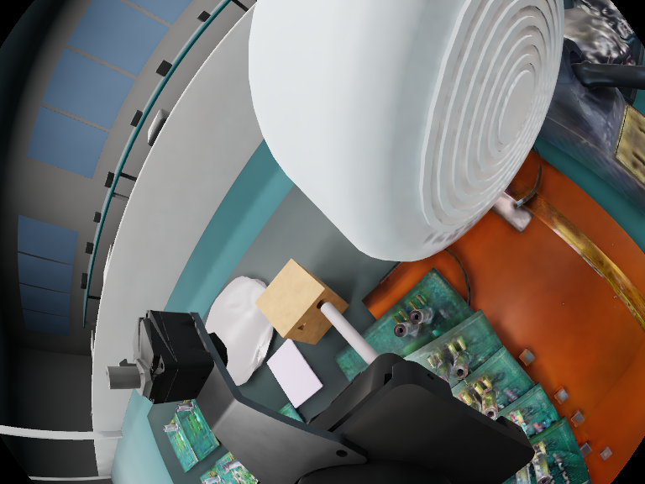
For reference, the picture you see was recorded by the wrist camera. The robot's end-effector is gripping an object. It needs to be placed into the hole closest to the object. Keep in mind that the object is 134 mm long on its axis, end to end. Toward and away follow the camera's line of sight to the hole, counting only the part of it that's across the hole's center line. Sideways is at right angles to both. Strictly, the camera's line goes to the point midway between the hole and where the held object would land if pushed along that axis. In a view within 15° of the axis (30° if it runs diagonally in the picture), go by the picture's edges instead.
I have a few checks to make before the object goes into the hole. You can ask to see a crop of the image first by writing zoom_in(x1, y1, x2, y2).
zoom_in(290, 250, 390, 350)
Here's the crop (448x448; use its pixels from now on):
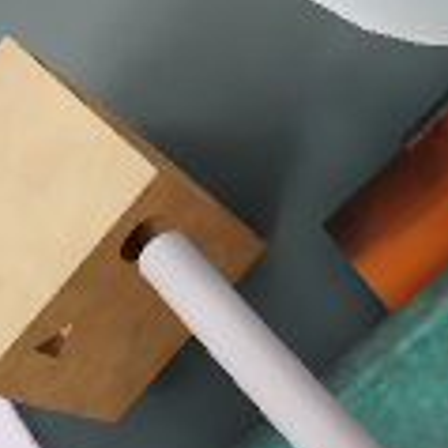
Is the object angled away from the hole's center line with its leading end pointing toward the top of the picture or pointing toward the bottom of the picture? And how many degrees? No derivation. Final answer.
5° up
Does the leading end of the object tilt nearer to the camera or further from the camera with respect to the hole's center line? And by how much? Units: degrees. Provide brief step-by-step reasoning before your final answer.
Leading end at (159, 250)
30 mm back along its center line: (264, 367)
If it were straight, that would be at (278, 358)
The difference has a component of 2.4 px nearer to the camera
At about 2.02 px/mm, that's 2.4 / 2.02 = 1.2 mm
Its back end leans asin(1.2 / 30) = 2° that way, so its leading end points further from the camera
Answer: 2° further
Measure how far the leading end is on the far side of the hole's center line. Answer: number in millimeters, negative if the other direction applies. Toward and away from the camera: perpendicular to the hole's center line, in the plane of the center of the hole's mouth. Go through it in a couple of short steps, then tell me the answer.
Leading end at (159, 250), hole at (144, 238)
Gap along the axis ≈ 8.3 mm
Pushed straight in, it lands at (129, 222)
Its miss has a component of 21.9 px nearer to the camera
Scale that way ≈ 2.63 px/mm
Offset = 21.9 / 2.63 = 8.3 mm
Answer: -8.3
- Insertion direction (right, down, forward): [-0.64, -0.47, 0.60]
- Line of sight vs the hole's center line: 62°
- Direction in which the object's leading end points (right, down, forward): [-0.56, -0.51, 0.64]
